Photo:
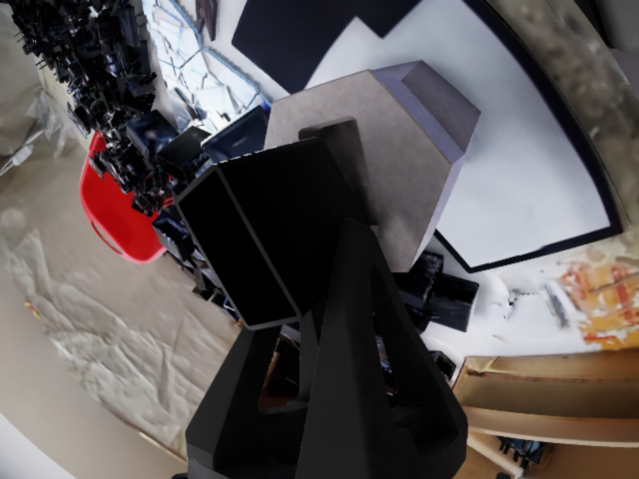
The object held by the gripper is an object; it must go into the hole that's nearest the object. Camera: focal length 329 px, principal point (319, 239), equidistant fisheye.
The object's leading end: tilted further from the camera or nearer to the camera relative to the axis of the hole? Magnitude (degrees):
further, 1 degree

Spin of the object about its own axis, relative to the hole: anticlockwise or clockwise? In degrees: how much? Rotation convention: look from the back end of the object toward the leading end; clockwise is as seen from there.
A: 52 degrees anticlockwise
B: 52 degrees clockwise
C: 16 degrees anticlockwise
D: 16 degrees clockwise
C

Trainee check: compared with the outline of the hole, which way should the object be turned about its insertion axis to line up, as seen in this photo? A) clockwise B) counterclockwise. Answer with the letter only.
A

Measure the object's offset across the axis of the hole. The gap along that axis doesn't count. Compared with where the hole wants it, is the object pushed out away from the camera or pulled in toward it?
Pushed out

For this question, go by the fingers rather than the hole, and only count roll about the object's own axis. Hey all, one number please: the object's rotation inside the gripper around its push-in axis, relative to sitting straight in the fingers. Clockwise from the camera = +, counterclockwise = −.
-5°

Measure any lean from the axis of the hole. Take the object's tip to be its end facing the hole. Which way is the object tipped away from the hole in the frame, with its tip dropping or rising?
rising

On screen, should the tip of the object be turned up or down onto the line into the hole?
down

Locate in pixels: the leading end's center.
(325, 198)

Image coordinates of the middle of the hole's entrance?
(337, 181)

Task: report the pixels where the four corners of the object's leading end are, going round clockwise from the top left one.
(277, 162), (321, 133), (377, 238), (329, 257)

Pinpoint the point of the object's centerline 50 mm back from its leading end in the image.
(234, 254)

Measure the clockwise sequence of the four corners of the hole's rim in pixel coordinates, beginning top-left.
(296, 130), (354, 114), (380, 236), (322, 240)

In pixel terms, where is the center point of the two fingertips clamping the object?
(326, 233)

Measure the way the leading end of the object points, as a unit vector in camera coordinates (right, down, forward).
[0.48, -0.38, 0.79]

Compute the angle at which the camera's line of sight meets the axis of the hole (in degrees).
30 degrees

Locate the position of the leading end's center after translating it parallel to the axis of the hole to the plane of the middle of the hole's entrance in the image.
(329, 196)

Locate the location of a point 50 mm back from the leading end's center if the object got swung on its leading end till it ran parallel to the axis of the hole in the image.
(228, 243)
